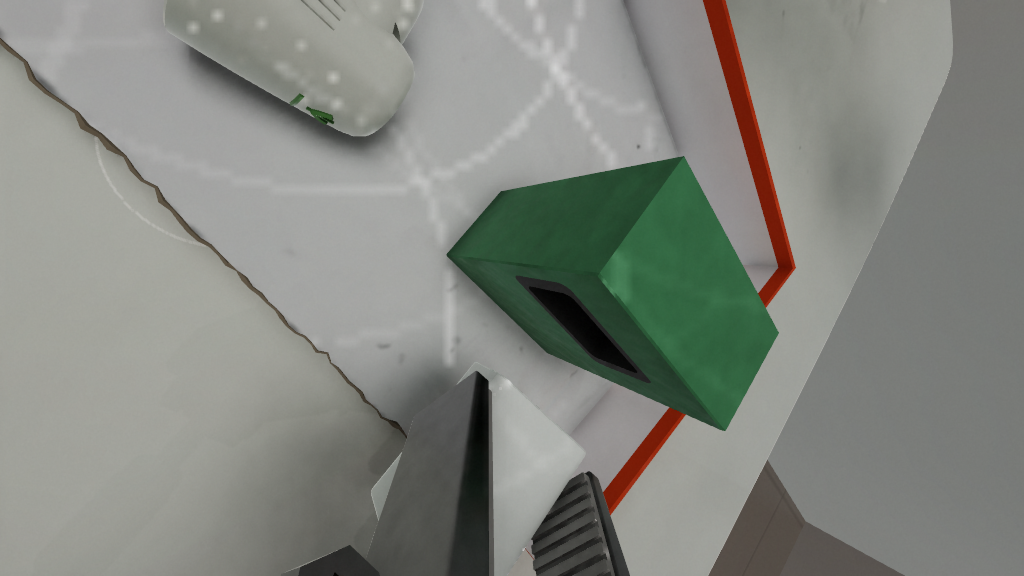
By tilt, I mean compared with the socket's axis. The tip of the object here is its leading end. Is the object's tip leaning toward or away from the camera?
It's leaning away from the camera.
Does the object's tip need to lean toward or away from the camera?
It needs to lean toward the camera.
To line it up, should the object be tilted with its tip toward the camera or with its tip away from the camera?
Tilt it 3° with its tip toward the camera.
